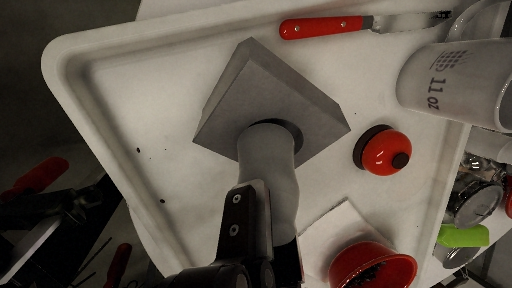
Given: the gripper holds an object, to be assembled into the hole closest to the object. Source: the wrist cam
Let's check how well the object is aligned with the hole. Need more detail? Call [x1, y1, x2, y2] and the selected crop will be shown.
[170, 60, 330, 220]
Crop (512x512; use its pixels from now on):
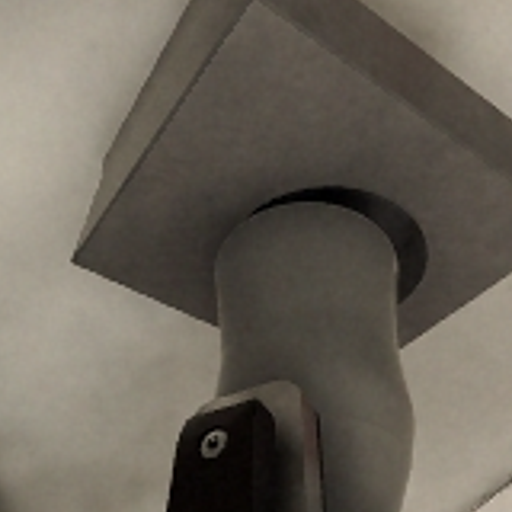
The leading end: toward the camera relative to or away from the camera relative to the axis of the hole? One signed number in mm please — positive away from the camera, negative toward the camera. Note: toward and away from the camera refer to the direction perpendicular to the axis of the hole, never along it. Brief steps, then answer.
Leading end at (306, 276), hole at (326, 265)
Gap along the axis ≈ 2.3 mm
Pushed straight in, it lands at (305, 270)
Its miss has a component of 4.3 px away from the camera
Scale that way ≈ 2.82 px/mm
Offset = 4.3 / 2.82 = 1.5 mm
Final answer: +1.5
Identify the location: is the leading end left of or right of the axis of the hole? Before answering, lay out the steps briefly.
Leading end at (306, 276), hole at (326, 265)
Gap along the axis ≈ 2.3 mm
Pushed straight in, it lands at (305, 270)
Its miss has a component of 20.8 px left
Scale that way ≈ 4.04 px/mm
Offset = 20.8 / 4.04 = 5.1 mm
Final answer: Left
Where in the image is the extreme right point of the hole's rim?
(427, 262)
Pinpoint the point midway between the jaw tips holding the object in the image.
(309, 454)
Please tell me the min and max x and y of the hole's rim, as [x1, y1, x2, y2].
[227, 187, 427, 327]
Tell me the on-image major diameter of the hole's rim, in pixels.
200 px
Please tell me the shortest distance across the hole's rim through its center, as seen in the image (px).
140 px
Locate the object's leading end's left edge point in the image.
(215, 280)
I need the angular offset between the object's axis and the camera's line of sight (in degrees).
42°
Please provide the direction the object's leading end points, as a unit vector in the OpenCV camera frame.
[0.01, -0.66, 0.75]
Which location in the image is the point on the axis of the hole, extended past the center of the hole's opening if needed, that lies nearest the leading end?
(326, 271)
